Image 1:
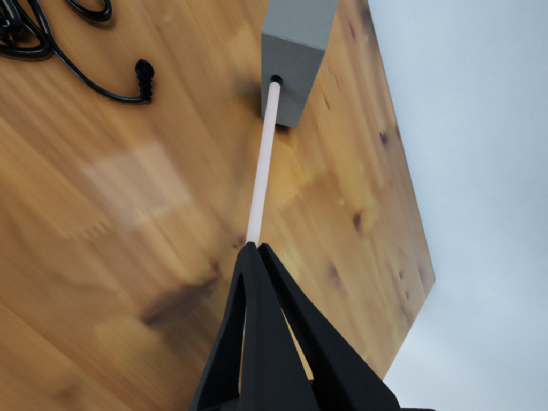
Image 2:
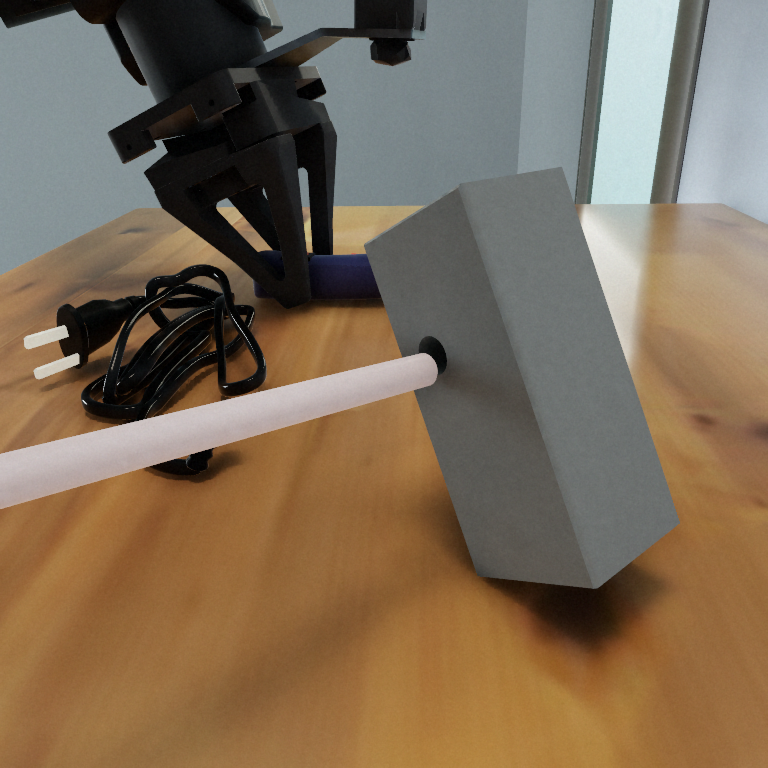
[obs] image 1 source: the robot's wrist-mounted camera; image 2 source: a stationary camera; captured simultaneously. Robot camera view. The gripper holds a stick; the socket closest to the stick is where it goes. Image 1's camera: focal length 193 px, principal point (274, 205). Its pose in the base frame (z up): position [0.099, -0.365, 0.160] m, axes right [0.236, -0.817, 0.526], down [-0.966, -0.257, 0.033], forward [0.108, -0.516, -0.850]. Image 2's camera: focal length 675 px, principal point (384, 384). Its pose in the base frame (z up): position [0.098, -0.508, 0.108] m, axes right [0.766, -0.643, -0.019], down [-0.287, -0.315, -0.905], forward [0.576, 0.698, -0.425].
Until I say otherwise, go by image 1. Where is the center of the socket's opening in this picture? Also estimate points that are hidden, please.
(276, 80)
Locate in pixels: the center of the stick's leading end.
(275, 86)
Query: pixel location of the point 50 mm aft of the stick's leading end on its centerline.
(264, 155)
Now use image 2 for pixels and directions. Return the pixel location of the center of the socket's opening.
(432, 355)
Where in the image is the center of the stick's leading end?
(426, 369)
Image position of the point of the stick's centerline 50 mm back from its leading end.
(221, 423)
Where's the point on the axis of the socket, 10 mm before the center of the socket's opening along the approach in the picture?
(397, 368)
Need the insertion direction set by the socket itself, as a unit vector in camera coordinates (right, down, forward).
[0.77, -0.29, 0.58]
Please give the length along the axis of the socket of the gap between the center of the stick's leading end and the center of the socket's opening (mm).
2.3 mm
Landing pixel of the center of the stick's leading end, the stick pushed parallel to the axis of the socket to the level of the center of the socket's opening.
(434, 366)
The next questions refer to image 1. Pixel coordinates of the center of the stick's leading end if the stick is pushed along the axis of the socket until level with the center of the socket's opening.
(275, 82)
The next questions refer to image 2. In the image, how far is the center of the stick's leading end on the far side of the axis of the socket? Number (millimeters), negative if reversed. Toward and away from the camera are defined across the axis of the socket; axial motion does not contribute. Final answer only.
0.6
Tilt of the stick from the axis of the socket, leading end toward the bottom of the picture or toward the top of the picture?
down
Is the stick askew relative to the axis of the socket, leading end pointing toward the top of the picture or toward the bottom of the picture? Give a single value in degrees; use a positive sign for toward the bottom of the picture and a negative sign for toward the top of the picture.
4.2
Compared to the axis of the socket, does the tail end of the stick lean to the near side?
yes
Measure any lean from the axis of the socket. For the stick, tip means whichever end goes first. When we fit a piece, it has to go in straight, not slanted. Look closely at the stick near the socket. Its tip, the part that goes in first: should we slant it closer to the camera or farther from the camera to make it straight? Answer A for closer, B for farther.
A
